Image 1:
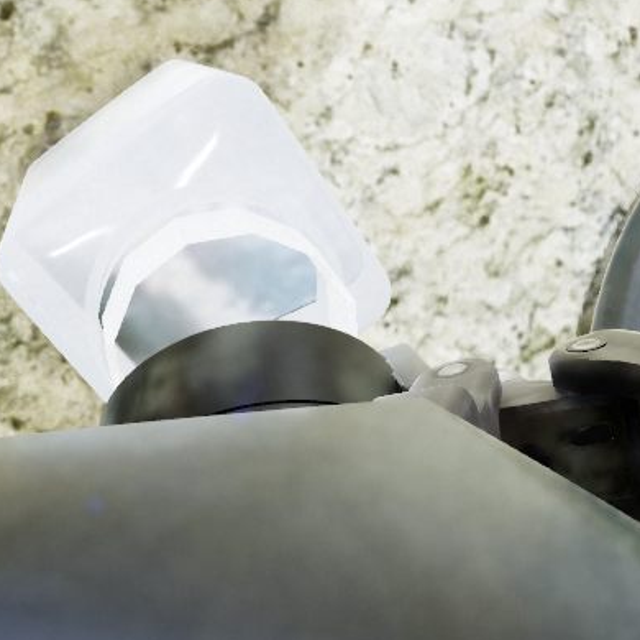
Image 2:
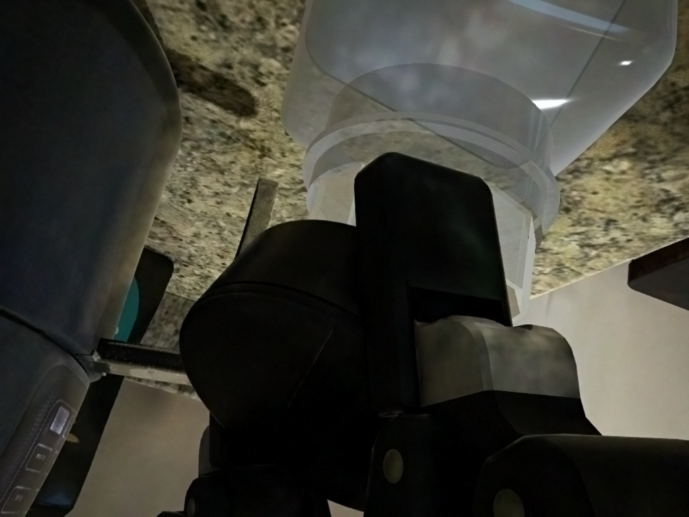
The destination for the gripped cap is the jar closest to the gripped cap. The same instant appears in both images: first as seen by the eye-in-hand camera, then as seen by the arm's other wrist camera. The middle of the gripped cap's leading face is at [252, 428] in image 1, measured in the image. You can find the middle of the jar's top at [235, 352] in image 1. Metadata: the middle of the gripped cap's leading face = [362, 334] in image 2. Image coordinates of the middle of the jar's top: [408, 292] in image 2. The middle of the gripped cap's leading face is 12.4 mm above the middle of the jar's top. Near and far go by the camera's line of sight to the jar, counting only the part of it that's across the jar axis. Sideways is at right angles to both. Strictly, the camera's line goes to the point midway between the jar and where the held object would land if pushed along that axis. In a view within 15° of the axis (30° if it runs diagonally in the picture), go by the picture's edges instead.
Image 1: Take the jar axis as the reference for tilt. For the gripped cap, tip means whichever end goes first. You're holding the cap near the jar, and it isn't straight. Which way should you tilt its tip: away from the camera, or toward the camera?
away

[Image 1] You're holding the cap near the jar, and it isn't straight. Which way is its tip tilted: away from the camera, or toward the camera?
toward
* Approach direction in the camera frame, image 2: [0.22, -0.90, 0.39]

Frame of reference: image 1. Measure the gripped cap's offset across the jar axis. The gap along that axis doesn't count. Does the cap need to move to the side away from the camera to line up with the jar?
No

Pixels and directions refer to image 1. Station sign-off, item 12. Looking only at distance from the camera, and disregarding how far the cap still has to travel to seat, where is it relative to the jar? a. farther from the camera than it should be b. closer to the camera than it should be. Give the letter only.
a
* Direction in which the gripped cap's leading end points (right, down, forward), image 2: [0.46, -0.62, 0.64]
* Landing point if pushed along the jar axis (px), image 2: [375, 273]
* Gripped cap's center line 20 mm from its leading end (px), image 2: [309, 418]
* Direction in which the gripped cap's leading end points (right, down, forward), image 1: [-0.14, -0.82, 0.56]

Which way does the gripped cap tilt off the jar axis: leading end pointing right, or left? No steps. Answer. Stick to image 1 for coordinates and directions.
Right

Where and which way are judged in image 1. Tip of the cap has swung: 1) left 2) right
2
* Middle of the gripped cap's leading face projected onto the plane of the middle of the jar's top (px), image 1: [240, 399]
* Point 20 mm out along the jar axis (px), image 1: [256, 396]

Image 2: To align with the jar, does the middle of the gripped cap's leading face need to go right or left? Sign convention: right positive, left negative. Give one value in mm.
+6.9

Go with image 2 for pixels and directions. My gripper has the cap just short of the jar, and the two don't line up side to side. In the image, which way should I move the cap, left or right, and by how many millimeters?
Right, 6.9 mm
